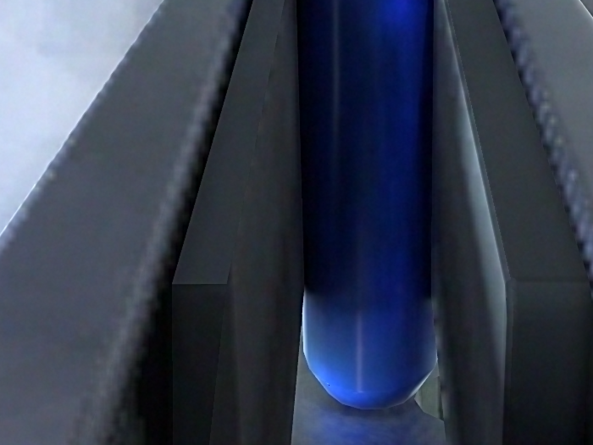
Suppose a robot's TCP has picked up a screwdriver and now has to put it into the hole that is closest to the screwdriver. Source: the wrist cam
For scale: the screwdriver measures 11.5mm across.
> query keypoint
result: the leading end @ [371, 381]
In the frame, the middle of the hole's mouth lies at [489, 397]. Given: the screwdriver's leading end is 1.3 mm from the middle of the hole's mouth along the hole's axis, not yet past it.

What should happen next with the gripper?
Swing the screwdriver's tail end 13 deg farther from the camera, pivoting on its leading end. Move the screwdriver 0.010 m right. Then push it straight in.
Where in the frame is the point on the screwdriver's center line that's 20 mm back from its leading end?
[370, 164]
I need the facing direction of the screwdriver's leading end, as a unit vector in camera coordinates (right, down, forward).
[0.01, 0.95, 0.31]
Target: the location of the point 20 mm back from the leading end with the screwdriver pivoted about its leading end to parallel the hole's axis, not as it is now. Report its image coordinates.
[368, 147]
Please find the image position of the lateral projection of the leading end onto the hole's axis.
[489, 382]
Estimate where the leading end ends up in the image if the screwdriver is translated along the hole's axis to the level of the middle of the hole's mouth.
[372, 396]
